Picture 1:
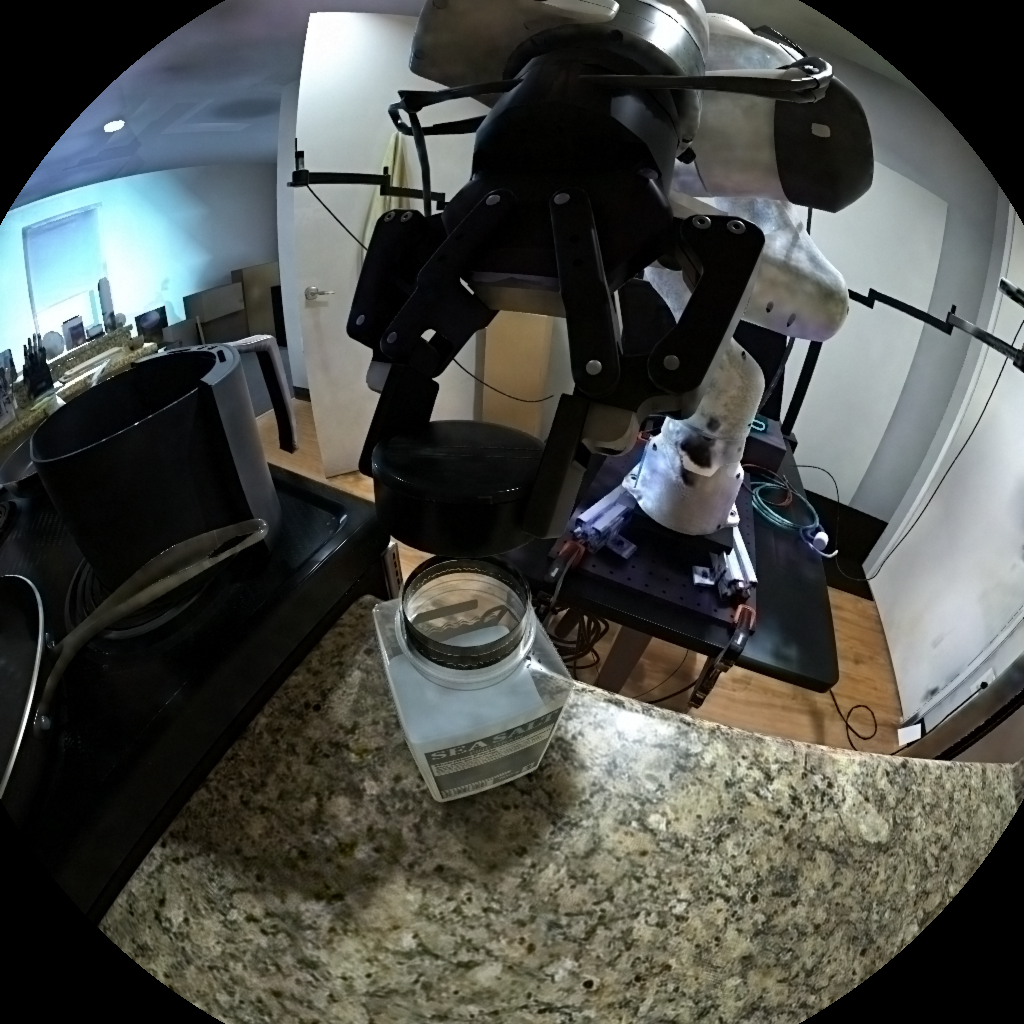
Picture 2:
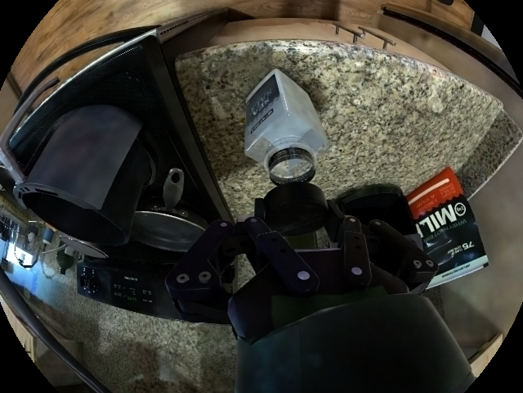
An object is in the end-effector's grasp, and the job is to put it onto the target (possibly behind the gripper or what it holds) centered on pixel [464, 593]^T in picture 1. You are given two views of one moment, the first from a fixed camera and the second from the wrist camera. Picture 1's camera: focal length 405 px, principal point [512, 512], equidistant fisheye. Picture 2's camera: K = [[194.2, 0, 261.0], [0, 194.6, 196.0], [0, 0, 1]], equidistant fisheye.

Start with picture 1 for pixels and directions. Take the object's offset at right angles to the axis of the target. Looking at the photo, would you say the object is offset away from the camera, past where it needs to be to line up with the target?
Yes
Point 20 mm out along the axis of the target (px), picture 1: [464, 554]
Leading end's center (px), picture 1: [462, 505]
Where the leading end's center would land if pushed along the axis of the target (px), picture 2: [289, 171]
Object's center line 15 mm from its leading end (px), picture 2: [296, 217]
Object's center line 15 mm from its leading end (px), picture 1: [464, 461]

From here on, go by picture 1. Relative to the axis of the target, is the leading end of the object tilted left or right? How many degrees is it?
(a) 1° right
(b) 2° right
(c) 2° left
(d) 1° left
c

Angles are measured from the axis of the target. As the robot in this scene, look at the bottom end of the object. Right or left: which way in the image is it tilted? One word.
left
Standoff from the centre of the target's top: 35 mm
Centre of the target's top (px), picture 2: [292, 174]
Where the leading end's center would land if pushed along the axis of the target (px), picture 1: [463, 580]

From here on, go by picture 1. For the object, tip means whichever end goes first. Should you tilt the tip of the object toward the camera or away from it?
away

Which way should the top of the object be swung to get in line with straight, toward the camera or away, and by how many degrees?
Toward the camera, 6°
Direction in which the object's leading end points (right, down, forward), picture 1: [-0.10, 0.85, 0.52]

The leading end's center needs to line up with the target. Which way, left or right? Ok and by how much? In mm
Right, 1 mm
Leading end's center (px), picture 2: [294, 203]

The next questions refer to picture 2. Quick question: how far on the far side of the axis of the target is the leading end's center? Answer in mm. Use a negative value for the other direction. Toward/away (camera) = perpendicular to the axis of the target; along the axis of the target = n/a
-6

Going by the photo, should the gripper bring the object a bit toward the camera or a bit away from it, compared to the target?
A bit away from the camera, 6 mm.
